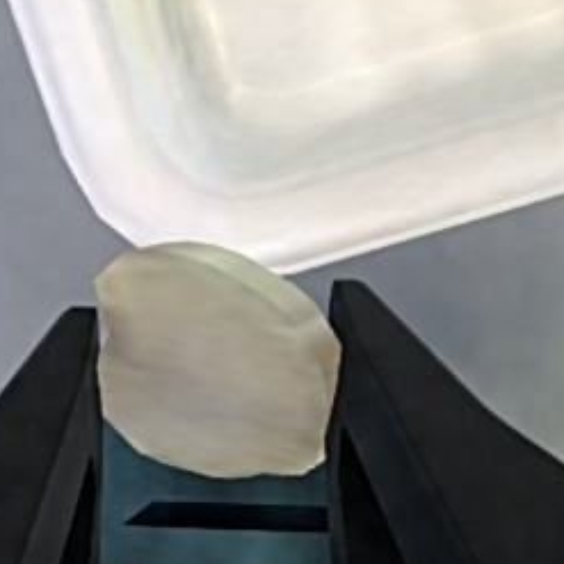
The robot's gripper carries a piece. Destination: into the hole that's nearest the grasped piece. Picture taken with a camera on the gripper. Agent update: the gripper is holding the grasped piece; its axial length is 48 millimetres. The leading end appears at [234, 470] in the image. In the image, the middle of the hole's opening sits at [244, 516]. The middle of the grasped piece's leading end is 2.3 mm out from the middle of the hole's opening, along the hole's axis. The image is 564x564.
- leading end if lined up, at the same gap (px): [242, 502]
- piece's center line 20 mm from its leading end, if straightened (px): [216, 336]
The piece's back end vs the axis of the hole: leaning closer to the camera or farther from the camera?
closer
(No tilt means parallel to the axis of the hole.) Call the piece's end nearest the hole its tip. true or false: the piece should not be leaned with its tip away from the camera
true
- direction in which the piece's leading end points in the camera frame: [0.05, 0.42, 0.91]
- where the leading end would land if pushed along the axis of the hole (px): [236, 484]
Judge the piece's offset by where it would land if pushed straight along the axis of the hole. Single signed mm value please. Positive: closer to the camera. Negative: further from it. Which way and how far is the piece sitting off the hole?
-5
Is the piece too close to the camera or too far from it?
Too far
